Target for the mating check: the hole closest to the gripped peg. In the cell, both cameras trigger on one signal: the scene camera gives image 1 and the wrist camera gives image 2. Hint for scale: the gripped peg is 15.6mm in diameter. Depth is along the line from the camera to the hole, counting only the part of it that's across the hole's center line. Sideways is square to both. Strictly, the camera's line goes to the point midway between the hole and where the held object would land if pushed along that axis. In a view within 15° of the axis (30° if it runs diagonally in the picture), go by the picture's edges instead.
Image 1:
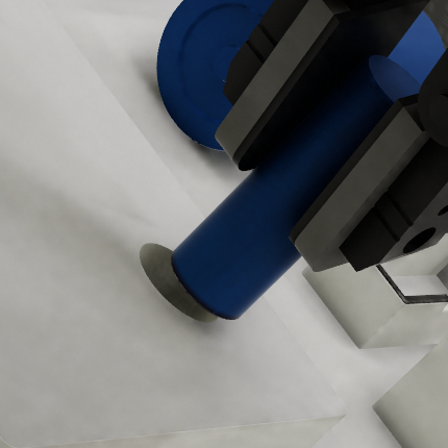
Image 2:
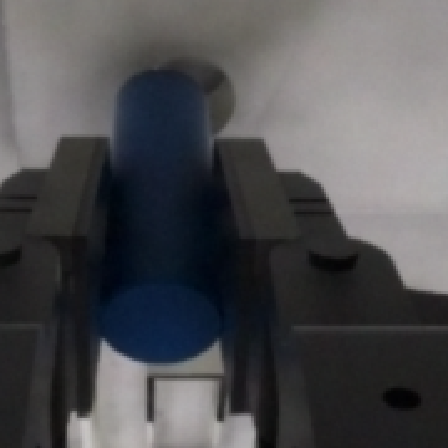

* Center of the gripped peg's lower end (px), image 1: (205, 285)
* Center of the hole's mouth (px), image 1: (179, 282)
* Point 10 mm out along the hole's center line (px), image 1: (218, 242)
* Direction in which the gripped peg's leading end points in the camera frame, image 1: [-0.63, 0.64, 0.43]
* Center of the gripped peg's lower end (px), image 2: (161, 107)
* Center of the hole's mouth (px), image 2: (185, 102)
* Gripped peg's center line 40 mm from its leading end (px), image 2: (161, 275)
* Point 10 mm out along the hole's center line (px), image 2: (187, 136)
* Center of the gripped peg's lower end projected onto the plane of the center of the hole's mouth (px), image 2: (161, 94)
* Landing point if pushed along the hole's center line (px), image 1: (189, 301)
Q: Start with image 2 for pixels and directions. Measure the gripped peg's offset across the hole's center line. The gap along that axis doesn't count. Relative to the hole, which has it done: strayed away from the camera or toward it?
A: toward
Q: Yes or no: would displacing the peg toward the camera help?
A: No
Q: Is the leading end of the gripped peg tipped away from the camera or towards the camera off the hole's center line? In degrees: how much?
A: Away, 1°
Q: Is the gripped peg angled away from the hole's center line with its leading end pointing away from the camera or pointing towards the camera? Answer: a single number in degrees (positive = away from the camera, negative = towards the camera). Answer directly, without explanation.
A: 1
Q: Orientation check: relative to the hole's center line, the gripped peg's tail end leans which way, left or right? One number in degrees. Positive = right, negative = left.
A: 0
